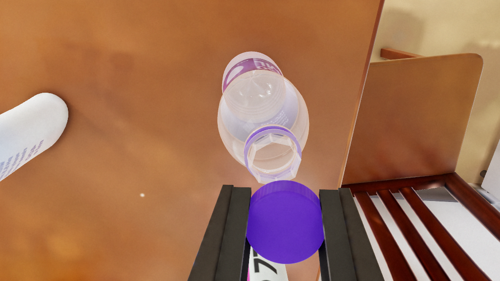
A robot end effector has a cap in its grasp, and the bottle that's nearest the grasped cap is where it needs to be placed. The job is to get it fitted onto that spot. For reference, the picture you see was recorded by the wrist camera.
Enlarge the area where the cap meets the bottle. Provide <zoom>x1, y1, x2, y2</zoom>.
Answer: <zoom>180, 121, 340, 281</zoom>
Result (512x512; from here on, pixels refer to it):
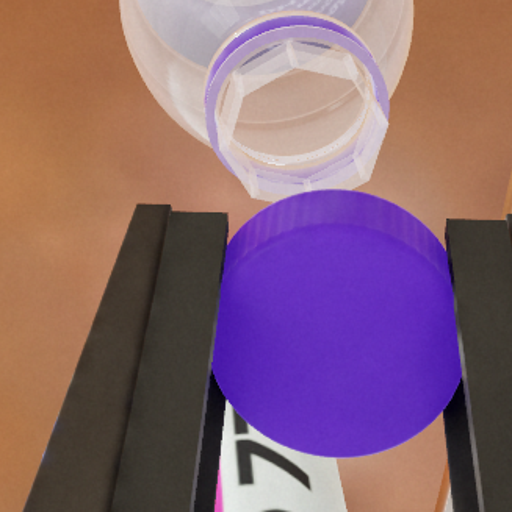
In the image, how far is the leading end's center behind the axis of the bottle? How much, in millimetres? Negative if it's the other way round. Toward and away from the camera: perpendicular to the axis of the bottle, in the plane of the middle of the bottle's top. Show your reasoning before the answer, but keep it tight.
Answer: Leading end at (334, 303), bottle at (304, 137)
Gap along the axis ≈ 34.1 mm
Pushed straight on, it lands at (302, 179)
Its miss has a component of 41.0 px away from the viewer
Scale that way ≈ 5.43 px/mm
Offset = 41.0 / 5.43 = 7.6 mm
Answer: 7.6
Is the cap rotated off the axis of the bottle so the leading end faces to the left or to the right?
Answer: right
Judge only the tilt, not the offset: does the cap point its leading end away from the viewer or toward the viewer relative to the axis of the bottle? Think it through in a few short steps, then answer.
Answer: If it were straight, the cap would be seen about 37° from end-on
It's seen about 27° from end-on
Its rear end leans 37 - 27 = 10° toward the viewer, so its leading end points away from the viewer
Answer: away
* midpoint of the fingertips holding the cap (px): (334, 280)
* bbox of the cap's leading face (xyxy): [212, 188, 460, 412]
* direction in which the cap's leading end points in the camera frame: [0.10, -0.24, 0.96]
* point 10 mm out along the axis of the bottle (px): (312, 166)
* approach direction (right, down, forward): [-0.05, -0.38, 0.93]
